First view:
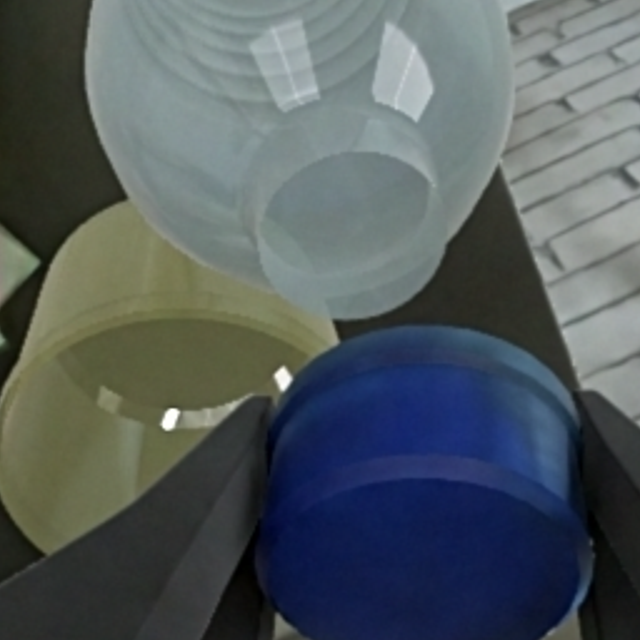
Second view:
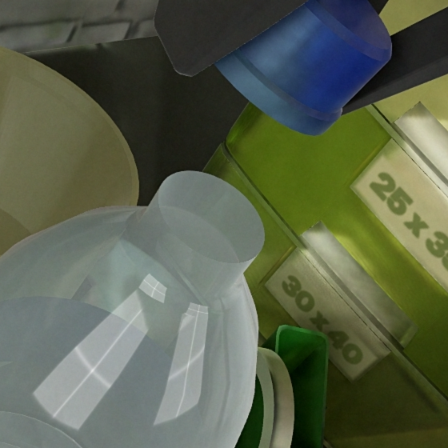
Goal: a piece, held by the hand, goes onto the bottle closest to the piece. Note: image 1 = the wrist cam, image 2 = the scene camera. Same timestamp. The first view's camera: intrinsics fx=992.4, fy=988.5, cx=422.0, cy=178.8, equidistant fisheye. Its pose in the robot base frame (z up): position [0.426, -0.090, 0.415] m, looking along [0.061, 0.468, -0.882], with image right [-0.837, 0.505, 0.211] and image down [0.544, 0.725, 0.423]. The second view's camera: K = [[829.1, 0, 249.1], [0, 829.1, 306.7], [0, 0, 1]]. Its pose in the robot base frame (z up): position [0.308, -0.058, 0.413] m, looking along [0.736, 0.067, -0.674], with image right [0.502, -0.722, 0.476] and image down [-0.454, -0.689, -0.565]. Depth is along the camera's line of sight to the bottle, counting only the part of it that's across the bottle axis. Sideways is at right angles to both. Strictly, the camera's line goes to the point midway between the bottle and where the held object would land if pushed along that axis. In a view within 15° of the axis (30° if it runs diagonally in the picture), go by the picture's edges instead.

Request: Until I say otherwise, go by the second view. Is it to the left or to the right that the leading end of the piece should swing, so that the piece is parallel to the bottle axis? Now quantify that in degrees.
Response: 8 deg right
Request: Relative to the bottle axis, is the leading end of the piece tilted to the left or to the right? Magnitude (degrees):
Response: 8 deg left
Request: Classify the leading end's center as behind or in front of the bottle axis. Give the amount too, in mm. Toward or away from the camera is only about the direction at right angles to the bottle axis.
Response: 5.2 mm behind
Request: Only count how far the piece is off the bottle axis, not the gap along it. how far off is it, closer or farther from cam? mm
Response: farther, 5.2 mm
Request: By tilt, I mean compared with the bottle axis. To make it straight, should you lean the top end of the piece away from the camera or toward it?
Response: toward
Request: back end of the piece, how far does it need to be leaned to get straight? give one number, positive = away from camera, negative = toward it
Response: -10°
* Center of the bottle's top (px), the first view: (354, 239)
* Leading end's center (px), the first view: (425, 452)
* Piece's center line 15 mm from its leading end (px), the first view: (424, 550)
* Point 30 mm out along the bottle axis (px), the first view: (396, 369)
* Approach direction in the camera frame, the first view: [-0.21, -0.42, 0.88]
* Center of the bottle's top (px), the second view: (212, 215)
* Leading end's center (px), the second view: (261, 66)
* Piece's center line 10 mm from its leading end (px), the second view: (295, 28)
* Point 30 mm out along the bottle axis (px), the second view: (281, 116)
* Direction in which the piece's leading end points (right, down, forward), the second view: [-0.63, 0.57, 0.52]
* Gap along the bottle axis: 33.4 mm
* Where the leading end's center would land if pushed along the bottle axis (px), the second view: (188, 181)
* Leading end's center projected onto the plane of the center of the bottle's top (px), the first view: (374, 297)
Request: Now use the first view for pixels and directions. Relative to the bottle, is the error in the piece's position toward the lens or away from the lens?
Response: Away from the lens
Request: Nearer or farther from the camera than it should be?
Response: farther
